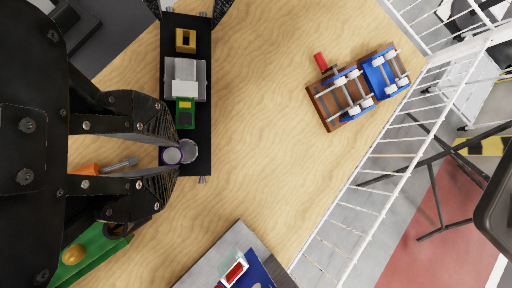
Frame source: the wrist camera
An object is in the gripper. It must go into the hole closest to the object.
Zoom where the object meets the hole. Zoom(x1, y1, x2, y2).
zoom(130, 120, 230, 220)
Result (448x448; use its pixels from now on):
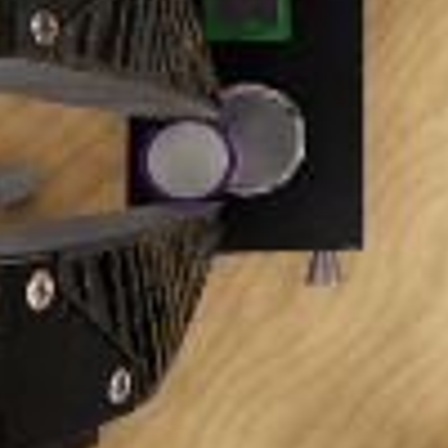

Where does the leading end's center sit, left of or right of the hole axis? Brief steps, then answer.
Leading end at (192, 160), hole at (247, 139)
Gap along the axis ≈ 1.6 mm
Pushed straight in, it lands at (193, 160)
Its miss has a component of 53.9 px left
Scale that way ≈ 5.14 px/mm
Offset = 53.9 / 5.14 = 10.5 mm
Answer: Left

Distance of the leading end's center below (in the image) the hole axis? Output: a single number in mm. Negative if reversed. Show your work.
Leading end at (192, 160), hole at (247, 139)
Gap along the axis ≈ 1.6 mm
Pushed straight in, it lands at (193, 160)
Its miss has a component of 21.3 px down in the image
Scale that way ≈ 4.89 px/mm
Offset = 21.3 / 4.89 = 4.4 mm
Answer: 4.4

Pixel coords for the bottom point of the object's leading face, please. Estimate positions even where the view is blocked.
(192, 205)

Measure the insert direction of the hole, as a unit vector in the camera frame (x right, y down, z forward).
[-0.26, 0.04, 0.97]

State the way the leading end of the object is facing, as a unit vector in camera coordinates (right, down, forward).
[-0.27, 0.06, 0.96]

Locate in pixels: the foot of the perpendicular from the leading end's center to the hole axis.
(247, 138)

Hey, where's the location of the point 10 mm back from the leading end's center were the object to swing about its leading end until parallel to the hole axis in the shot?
(187, 160)
